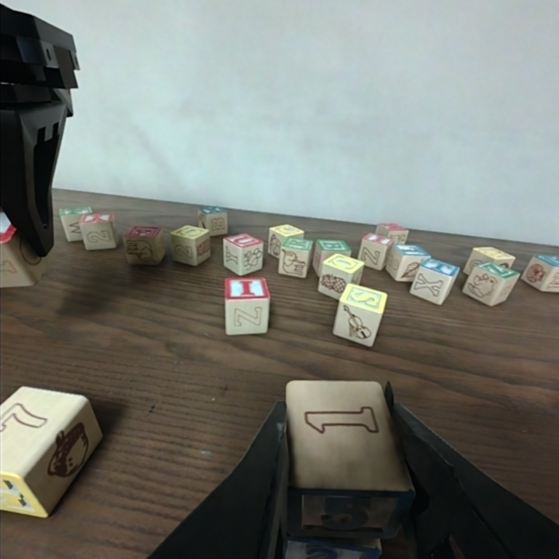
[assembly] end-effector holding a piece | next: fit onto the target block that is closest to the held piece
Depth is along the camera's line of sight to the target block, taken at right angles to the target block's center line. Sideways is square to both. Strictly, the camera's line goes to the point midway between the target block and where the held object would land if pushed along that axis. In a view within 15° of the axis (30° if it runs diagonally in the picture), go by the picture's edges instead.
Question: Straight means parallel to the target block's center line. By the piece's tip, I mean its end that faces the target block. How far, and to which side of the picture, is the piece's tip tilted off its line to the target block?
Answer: 5° to the right
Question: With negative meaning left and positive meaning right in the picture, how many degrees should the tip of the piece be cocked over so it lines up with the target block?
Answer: -5°
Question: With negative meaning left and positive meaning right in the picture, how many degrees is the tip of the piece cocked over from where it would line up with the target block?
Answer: 5°
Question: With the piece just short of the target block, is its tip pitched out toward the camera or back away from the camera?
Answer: Back away from the camera
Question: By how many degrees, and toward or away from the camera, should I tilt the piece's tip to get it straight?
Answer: 5 degrees, toward the camera.
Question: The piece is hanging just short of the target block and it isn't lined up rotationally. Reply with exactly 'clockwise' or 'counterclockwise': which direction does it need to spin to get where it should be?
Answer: clockwise
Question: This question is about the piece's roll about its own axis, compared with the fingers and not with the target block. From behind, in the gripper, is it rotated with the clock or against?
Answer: against
